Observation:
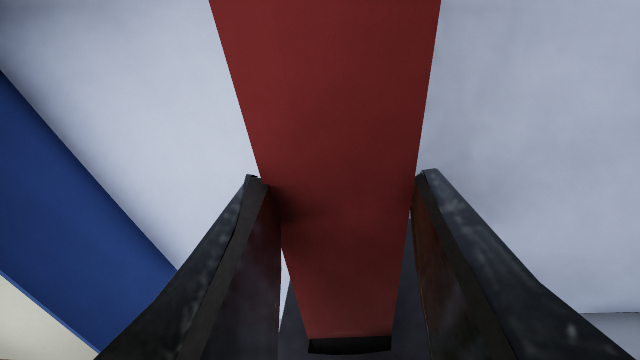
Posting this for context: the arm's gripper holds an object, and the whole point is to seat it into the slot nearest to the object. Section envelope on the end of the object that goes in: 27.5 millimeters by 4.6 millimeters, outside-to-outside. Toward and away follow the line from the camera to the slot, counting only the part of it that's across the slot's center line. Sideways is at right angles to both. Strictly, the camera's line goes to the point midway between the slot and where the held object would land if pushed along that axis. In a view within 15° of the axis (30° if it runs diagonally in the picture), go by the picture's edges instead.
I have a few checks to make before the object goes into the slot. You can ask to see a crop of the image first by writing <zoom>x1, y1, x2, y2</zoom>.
<zoom>180, 60, 480, 360</zoom>
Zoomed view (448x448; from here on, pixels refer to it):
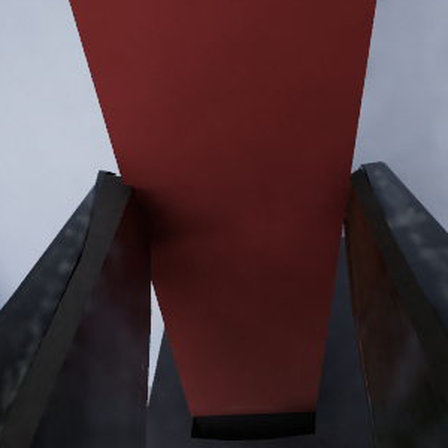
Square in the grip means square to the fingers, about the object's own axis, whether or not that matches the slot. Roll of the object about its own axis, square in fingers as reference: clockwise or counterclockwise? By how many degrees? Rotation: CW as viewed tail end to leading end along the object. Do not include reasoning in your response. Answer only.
0°
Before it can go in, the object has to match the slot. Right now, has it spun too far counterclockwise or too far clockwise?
counterclockwise
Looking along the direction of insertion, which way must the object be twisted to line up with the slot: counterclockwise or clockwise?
clockwise
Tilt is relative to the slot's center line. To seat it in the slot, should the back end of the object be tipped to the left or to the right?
left
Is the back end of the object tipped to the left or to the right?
right
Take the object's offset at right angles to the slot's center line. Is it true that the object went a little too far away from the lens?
No
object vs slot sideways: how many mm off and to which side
2.2 mm, right
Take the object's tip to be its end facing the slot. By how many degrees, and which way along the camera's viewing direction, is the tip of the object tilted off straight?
17° away from the camera
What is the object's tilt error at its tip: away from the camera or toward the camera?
The tip is off by 17° away from the camera.
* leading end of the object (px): (252, 405)
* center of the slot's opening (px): (252, 426)
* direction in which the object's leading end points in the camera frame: [0.08, 0.59, 0.80]
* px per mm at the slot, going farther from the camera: 3.9
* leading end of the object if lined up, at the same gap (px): (242, 407)
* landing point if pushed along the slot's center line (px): (262, 425)
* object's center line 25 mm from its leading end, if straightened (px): (220, 339)
